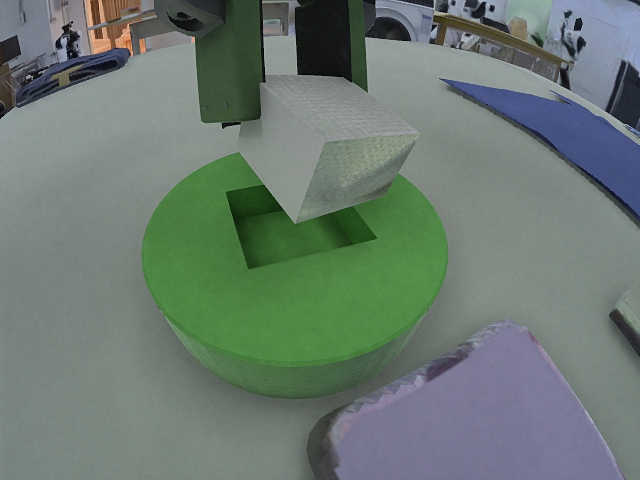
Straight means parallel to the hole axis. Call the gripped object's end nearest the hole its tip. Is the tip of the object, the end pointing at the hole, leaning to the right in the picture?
No
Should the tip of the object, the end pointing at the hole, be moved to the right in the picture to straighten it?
Yes
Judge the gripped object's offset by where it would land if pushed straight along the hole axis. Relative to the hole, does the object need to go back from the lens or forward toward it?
Forward toward the lens, 1 mm.
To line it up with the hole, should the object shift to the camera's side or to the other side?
the camera's side
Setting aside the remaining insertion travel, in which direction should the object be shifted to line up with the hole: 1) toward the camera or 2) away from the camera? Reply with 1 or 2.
1
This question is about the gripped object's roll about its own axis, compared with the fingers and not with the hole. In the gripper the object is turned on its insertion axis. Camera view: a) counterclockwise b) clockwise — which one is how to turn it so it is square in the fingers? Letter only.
a
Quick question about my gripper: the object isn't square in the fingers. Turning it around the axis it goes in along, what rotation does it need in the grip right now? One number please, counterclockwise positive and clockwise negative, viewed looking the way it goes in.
3°
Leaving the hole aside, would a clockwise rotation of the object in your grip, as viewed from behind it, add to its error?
Yes
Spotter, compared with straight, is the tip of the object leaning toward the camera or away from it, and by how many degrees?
Away from the camera, 6°
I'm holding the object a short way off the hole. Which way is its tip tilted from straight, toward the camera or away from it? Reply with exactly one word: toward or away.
away
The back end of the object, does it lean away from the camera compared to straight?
No
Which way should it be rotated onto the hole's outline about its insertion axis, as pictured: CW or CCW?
CW
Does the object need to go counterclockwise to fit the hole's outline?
No
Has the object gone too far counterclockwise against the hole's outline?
Yes
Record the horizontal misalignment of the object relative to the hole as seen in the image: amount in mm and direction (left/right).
4 mm right
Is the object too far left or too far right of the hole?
right
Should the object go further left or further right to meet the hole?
left
